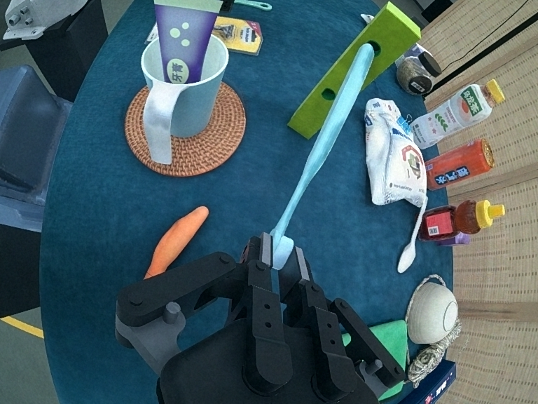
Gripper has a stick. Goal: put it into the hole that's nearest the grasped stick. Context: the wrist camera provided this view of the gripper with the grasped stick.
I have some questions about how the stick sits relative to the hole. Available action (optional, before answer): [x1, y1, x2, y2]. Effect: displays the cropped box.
[310, 20, 410, 120]
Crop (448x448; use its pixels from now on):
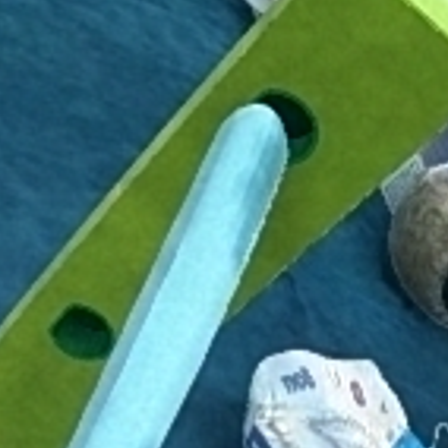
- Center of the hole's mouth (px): (275, 127)
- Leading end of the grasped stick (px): (262, 117)
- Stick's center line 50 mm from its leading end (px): (172, 315)
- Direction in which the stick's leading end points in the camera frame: [0.45, -0.89, -0.05]
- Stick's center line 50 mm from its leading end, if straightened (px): (208, 240)
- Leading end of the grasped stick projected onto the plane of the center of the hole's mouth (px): (273, 91)

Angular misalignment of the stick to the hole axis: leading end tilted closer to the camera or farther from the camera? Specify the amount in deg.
Closer, 23 deg

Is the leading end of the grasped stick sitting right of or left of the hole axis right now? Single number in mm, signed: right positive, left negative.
-3.0

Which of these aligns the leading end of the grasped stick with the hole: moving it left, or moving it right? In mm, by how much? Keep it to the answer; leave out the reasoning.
Right, 3.0 mm

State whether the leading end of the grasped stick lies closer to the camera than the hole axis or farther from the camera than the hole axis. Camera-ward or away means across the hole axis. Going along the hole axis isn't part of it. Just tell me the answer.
Closer

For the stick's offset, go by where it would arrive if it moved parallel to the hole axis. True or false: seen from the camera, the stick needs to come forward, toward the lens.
False
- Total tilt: 23 deg
